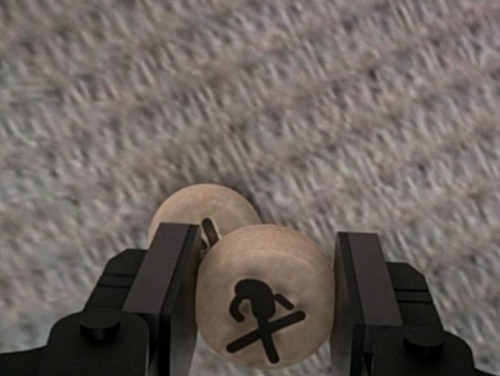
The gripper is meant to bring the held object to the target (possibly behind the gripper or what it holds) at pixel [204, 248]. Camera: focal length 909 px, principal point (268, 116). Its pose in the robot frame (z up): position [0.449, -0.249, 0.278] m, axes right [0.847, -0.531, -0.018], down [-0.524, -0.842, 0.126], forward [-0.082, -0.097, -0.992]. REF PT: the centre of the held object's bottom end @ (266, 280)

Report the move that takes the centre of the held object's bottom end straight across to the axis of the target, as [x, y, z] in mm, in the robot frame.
[-13.0, 5.2, 0.0]
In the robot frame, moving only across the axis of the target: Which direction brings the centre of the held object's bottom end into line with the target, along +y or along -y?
+y
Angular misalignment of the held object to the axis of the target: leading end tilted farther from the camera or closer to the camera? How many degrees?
Closer, 15°
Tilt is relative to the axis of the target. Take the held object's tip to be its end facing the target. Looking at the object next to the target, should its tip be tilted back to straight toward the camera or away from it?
Its tip should be tilted back away from the camera.
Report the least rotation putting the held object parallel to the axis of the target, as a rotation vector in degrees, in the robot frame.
[-12, 9, 0]
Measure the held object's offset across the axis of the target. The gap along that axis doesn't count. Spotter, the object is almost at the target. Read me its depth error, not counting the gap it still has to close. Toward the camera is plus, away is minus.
+5.2 mm
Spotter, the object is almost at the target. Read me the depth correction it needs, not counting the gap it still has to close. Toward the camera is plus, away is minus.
-5.2 mm
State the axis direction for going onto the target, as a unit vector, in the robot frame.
[0.00, 0.00, -1.00]
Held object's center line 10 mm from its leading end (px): (264, 312)
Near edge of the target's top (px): (214, 194)
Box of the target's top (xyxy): [148, 193, 259, 302]
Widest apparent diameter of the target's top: 112 px
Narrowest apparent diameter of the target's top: 109 px
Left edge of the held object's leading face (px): (200, 268)
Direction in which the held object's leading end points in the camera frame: [0.03, -0.37, 0.93]
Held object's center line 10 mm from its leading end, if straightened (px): (265, 298)
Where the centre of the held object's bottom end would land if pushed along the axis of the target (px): (269, 237)
